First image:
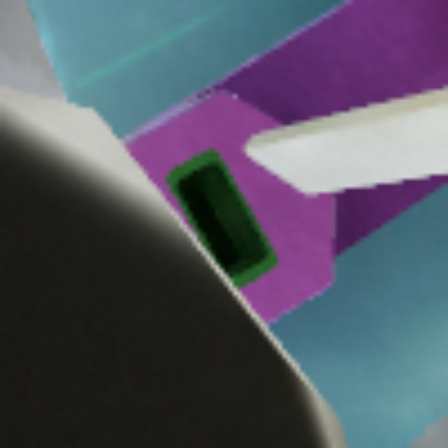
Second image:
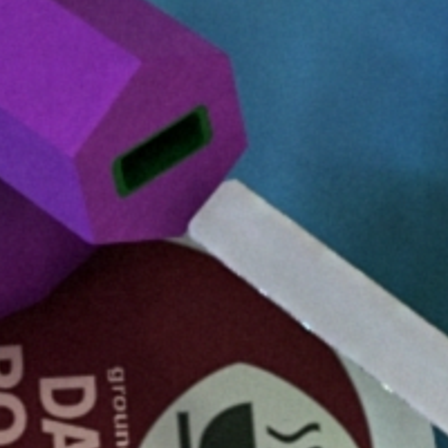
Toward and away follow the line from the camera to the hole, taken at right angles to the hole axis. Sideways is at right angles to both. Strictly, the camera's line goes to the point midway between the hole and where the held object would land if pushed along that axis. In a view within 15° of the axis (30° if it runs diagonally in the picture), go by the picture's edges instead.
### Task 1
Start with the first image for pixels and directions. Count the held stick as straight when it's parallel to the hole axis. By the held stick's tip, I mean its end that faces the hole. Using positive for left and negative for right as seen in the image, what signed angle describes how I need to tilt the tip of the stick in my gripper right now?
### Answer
-2°
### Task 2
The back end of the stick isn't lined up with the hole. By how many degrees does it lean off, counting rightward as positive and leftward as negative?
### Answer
+2°
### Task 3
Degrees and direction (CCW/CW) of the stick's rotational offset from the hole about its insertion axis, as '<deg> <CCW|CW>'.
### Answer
27 CCW
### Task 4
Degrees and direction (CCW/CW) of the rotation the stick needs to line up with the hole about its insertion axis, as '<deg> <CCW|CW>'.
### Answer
27 CW
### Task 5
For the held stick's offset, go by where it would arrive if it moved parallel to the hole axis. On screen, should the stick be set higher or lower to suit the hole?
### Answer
lower
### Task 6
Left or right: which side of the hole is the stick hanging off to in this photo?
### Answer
right
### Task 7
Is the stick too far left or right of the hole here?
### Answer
right
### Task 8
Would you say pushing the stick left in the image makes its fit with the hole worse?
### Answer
No
